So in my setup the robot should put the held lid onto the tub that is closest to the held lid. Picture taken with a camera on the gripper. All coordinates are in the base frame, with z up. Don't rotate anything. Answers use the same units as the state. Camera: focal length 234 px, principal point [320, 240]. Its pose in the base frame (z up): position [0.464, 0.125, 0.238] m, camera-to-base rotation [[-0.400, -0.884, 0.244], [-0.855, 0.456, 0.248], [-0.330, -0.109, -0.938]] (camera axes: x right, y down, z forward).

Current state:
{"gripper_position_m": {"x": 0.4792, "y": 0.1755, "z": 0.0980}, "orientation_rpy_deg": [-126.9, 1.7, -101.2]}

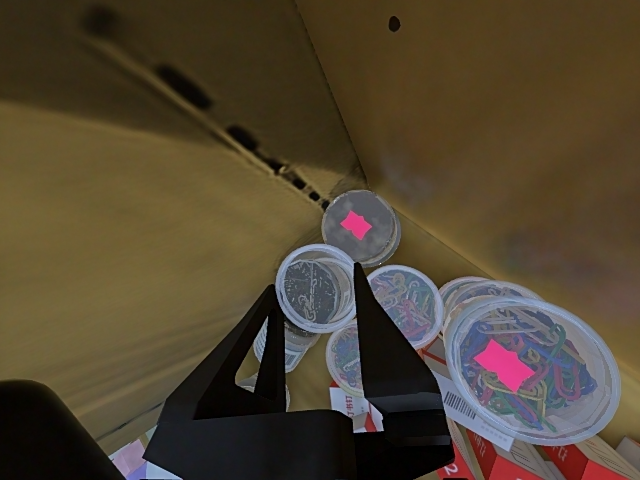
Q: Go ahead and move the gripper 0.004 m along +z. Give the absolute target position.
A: {"x": 0.4792, "y": 0.1755, "z": 0.1020}
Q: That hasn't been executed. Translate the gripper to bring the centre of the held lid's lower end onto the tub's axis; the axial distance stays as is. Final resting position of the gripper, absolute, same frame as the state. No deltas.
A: {"x": 0.4794, "y": 0.1917, "z": 0.0980}
